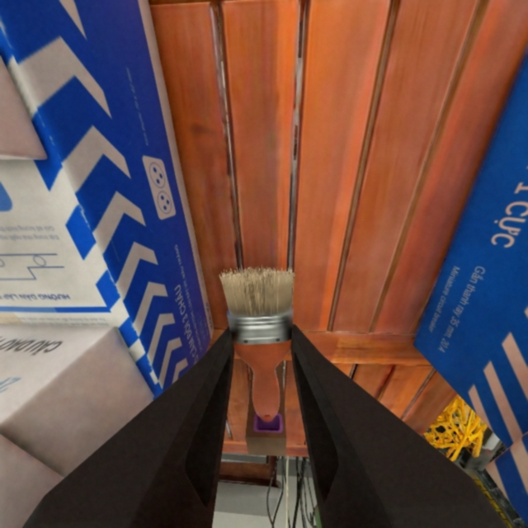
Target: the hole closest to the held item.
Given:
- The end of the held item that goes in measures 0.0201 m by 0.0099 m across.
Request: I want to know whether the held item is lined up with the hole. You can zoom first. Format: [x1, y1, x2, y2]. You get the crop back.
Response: [240, 350, 340, 450]
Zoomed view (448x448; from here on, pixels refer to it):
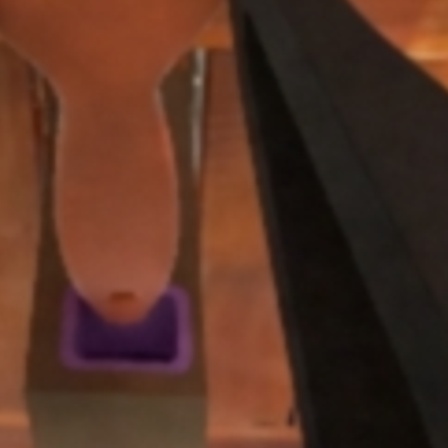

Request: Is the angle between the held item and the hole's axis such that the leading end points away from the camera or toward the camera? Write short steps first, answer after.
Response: If it were straight, the held item would be seen about 22° from end-on
It's seen about 18° from end-on
Its rear end leans 22 - 18 = 4° toward the camera, so its leading end points away from the camera
Answer: away

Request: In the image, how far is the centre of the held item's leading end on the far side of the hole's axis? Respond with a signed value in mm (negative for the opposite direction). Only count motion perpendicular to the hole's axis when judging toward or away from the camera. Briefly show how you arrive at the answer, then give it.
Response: Leading end at (123, 303), hole at (125, 325)
Gap along the axis ≈ 1.6 mm
Pushed straight in, it lands at (124, 306)
Its miss has a component of 18.9 px away from the camera
Scale that way ≈ 6.1 px/mm
Offset = 18.9 / 6.1 = 3.1 mm
Answer: 3.1

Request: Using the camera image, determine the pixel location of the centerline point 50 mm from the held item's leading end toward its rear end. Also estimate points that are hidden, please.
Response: (115, 182)

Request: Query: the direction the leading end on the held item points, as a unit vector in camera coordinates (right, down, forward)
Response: [0.04, 0.87, 0.49]
